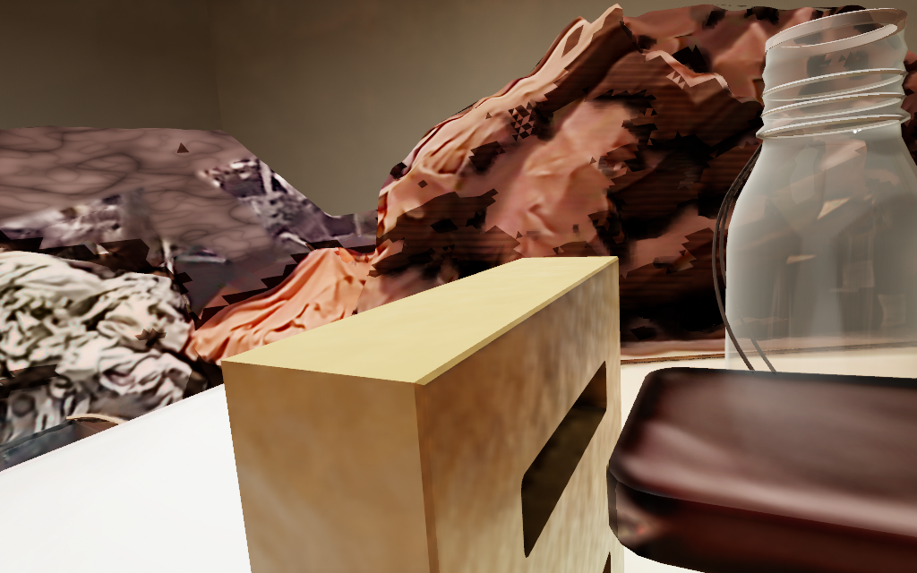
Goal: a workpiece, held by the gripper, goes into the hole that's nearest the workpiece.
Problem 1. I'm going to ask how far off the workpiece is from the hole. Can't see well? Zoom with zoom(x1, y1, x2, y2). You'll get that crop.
zoom(417, 73, 917, 573)
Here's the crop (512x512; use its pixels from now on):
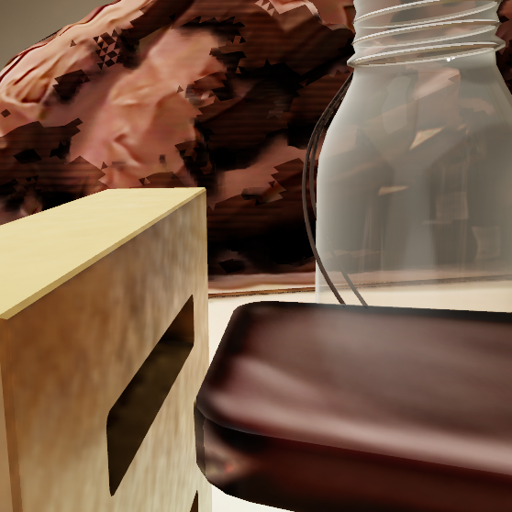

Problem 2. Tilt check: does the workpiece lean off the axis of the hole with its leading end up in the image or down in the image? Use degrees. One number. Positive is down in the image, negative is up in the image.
2

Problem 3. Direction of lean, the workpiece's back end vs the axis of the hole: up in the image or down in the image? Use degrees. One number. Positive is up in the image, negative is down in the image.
2

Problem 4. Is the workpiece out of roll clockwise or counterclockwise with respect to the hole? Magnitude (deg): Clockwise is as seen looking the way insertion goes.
0 deg

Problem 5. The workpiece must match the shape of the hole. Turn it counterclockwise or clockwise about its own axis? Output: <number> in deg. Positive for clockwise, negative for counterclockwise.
0
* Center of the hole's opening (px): (162, 370)
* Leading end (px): (217, 370)
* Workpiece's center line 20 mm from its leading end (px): (308, 380)
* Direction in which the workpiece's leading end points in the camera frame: [-0.89, 0.02, 0.46]
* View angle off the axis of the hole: 76 deg

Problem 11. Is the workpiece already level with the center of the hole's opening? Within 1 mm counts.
No
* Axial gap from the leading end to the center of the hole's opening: 1.36 cm
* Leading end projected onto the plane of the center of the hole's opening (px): (162, 362)
